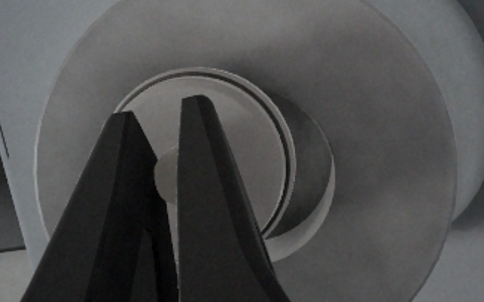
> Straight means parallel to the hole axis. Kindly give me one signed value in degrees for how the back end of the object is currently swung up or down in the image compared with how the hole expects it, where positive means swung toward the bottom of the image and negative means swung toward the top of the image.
-6°
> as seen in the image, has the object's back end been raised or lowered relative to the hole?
it's been raised.
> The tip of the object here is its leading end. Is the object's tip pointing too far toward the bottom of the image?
Yes
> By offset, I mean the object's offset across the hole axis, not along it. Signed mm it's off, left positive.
6.0 mm
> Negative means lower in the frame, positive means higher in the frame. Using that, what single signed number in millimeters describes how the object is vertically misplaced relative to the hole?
+3.7 mm
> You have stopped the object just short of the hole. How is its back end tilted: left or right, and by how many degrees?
Left, 2°
